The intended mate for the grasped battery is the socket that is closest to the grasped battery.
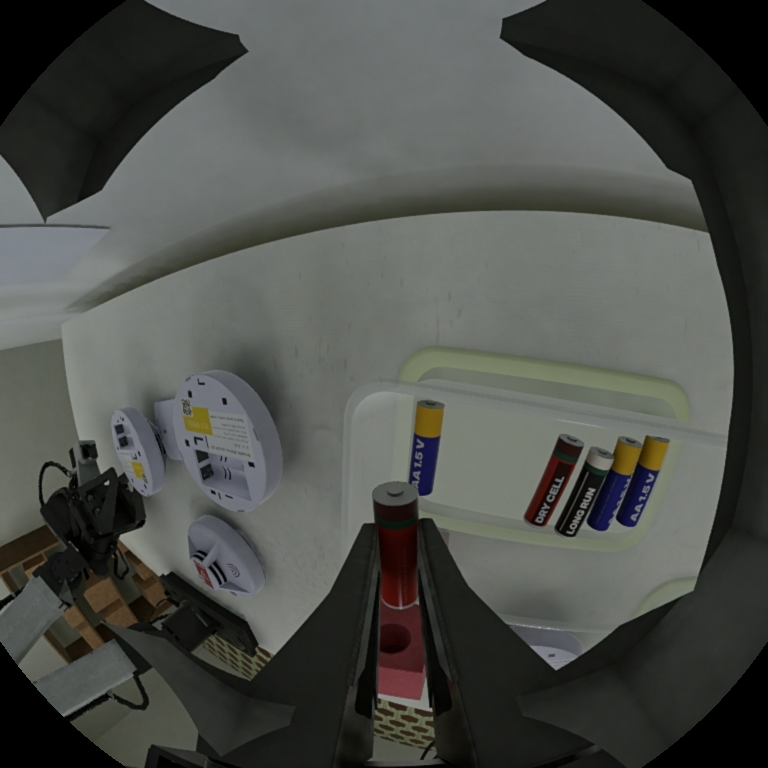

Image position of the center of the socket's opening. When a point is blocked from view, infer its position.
(391, 638)
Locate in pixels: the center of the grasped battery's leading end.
(399, 595)
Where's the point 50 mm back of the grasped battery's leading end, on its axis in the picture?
(395, 489)
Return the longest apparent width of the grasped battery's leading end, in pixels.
37 px
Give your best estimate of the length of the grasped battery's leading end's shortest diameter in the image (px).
26 px
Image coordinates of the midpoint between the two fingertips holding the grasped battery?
(397, 531)
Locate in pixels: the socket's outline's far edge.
(390, 623)
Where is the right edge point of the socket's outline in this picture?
(411, 636)
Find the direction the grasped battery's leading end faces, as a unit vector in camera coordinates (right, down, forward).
[0.05, 0.97, 0.22]
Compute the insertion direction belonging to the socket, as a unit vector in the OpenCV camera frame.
[0.05, 0.98, 0.20]
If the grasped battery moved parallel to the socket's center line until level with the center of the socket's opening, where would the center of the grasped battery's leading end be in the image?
(401, 632)
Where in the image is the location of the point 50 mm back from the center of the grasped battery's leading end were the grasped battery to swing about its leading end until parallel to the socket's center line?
(395, 487)
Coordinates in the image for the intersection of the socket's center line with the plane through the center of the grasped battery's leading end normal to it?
(388, 601)
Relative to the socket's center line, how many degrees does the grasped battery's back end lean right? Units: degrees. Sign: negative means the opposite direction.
-0.2
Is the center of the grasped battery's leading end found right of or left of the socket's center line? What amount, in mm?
Right, 4.3 mm
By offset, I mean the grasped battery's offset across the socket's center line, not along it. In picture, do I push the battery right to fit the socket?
No
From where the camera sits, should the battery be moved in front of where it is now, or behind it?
in front
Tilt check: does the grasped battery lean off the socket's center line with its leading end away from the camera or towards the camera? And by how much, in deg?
Away, 1.3°
